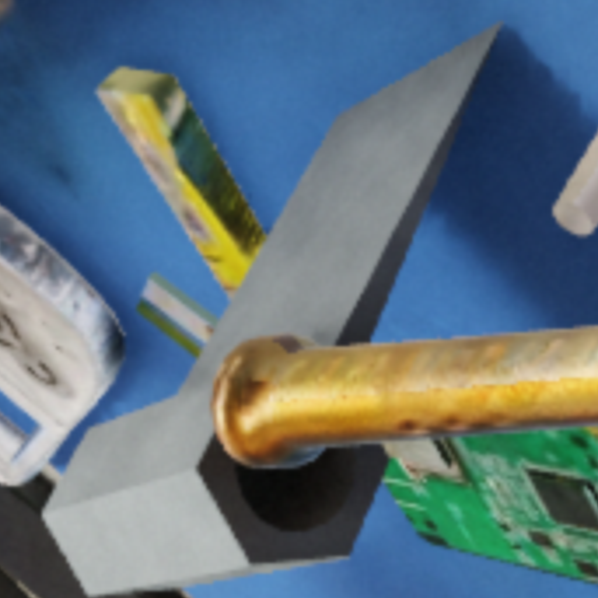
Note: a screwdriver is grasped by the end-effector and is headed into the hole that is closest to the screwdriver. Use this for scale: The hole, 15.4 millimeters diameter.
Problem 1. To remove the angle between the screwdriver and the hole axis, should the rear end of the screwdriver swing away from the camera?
No
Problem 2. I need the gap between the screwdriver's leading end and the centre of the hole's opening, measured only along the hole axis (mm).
4
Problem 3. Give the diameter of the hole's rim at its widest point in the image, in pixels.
135
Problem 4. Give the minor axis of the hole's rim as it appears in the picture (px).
119
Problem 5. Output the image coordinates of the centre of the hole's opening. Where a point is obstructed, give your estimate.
(297, 464)
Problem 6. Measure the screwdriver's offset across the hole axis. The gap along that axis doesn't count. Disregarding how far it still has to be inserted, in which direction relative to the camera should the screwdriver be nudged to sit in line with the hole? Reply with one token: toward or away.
away
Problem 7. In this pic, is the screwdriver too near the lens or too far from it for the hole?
Too near
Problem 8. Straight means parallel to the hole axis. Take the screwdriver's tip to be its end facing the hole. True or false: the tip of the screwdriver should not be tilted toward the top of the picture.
True
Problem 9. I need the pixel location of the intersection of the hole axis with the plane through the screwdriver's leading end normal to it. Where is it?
(312, 460)
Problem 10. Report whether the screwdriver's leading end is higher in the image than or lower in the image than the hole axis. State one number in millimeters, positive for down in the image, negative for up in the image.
-8
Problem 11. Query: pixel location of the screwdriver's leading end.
(255, 402)
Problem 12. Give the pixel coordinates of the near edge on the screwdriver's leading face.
(203, 419)
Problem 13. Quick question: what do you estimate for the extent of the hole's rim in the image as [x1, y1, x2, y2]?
[235, 397, 355, 532]
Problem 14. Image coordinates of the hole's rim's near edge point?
(237, 483)
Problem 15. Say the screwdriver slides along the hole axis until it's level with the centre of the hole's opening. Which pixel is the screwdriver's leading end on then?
(241, 407)
